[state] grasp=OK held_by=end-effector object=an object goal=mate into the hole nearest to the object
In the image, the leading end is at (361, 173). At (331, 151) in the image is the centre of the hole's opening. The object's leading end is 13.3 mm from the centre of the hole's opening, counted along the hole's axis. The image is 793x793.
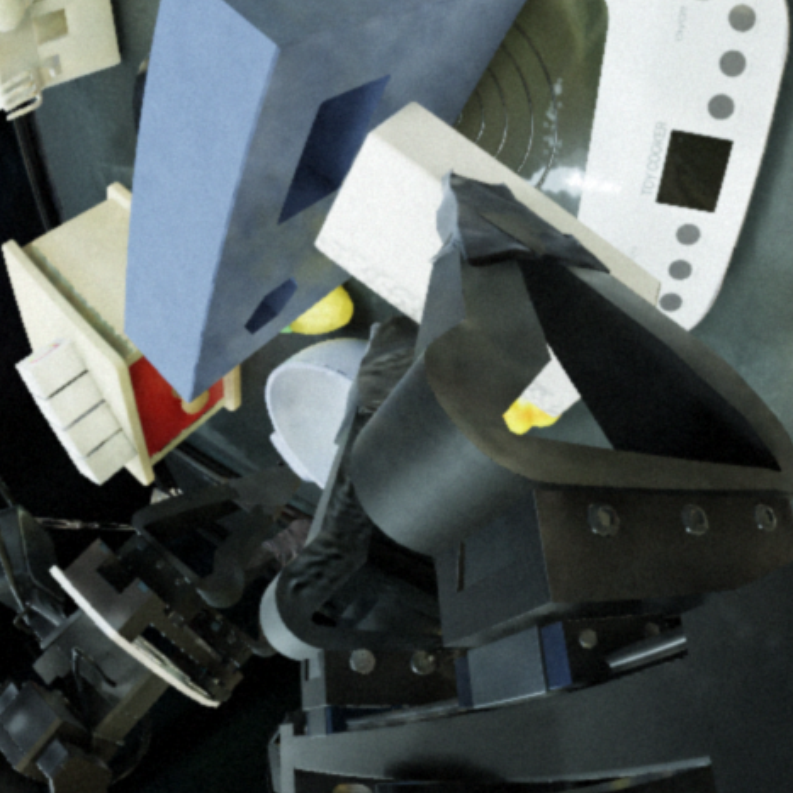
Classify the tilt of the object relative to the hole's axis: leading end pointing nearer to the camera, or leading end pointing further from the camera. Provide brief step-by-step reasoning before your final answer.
Leading end at (361, 173)
20 mm back along its center line: (430, 224)
If it were straight, that would be at (425, 229)
The difference has a component of 2.0 px further from the camera
At about 0.83 px/mm, that's 2.0 / 0.83 = 2.4 mm
Its tail end leans asin(2.4 / 20) = 7° that way, so its leading end points nearer to the camera
Final answer: nearer

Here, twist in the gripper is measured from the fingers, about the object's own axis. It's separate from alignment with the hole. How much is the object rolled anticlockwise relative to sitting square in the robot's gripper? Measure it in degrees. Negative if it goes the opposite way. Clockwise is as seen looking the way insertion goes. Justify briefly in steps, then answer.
Across its leading end, its midline runs from (334, 225) to (392, 113)
Square in the fingers, that would run from (333, 226) to (393, 113)
So it's rolled about 1° anticlockwise
Final answer: 1

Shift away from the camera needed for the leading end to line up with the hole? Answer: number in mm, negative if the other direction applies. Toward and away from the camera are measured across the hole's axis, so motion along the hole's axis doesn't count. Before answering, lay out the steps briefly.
Leading end at (361, 173), hole at (331, 151)
Gap along the axis ≈ 13.3 mm
Pushed straight in, it lands at (321, 138)
Its miss has a component of 15.8 px nearer to the camera
Scale that way ≈ 1.55 px/mm
Offset = 15.8 / 1.55 = 10.2 mm
Final answer: 10.2
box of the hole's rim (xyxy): [275, 73, 391, 226]
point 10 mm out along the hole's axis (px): (359, 175)
